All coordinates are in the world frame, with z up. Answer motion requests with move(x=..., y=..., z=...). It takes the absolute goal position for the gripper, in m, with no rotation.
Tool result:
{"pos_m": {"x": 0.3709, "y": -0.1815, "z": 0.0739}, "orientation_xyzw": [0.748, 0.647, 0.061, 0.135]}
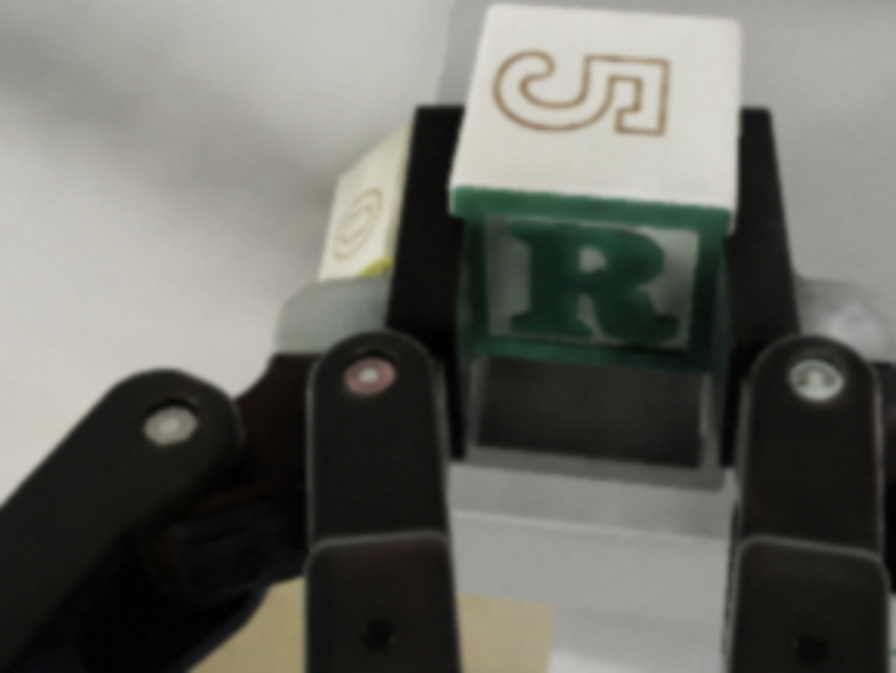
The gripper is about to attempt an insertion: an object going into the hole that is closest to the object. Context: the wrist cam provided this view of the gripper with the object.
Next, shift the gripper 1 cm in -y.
move(x=0.3709, y=-0.1915, z=0.0739)
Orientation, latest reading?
[0.748, 0.647, 0.061, 0.135]
